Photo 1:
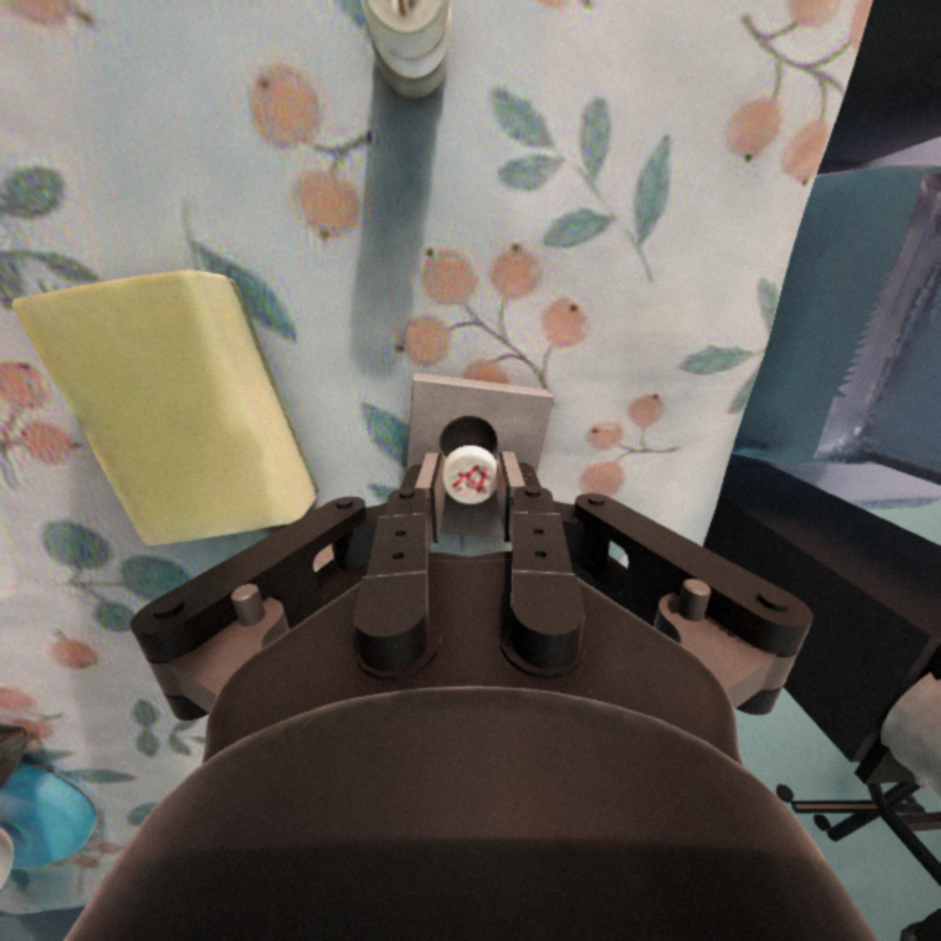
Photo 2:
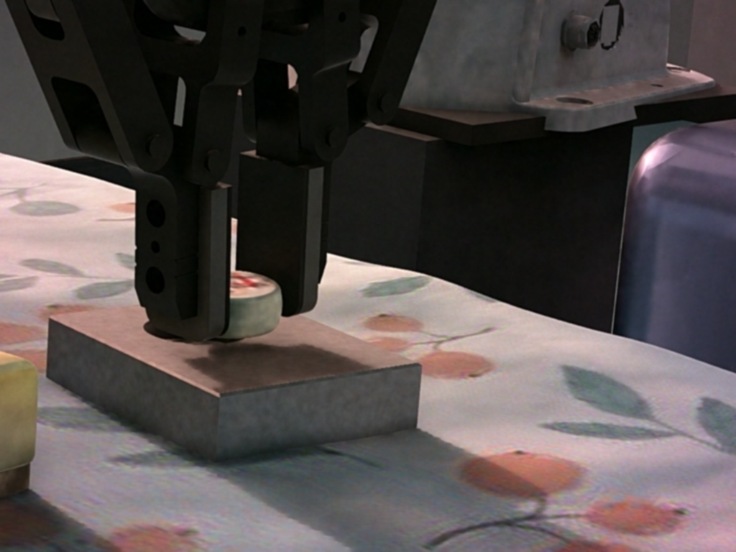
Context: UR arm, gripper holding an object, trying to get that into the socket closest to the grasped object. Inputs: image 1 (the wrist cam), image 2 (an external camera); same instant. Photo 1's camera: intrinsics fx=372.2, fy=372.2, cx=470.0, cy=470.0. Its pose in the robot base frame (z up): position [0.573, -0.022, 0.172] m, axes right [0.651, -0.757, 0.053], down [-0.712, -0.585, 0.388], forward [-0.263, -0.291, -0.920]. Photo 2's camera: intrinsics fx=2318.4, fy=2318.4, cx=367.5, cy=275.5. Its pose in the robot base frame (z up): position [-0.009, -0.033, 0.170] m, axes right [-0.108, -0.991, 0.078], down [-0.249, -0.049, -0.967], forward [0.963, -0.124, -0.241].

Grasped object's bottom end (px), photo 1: [470, 470]
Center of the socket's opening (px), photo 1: [468, 444]
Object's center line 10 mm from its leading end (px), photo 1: [470, 480]
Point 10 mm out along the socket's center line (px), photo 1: [469, 452]
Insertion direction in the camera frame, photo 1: [-0.05, -0.39, 0.92]
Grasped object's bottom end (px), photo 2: [229, 323]
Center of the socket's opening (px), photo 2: [196, 329]
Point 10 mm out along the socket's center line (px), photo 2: [198, 290]
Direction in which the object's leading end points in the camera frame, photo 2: [-0.06, 0.95, 0.30]
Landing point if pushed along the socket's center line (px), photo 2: [228, 339]
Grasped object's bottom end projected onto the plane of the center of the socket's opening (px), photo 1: [470, 467]

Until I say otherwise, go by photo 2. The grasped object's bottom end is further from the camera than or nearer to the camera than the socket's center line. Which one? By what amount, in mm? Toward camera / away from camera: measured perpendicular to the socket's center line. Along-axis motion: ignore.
Nearer, 7.2 mm

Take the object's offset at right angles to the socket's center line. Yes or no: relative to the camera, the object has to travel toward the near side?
No

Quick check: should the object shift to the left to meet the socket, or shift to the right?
It should shift to the left.

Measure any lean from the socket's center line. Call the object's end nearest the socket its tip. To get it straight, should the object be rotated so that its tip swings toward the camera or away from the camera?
Toward the camera

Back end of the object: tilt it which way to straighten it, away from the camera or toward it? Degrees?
Away from the camera, 3°
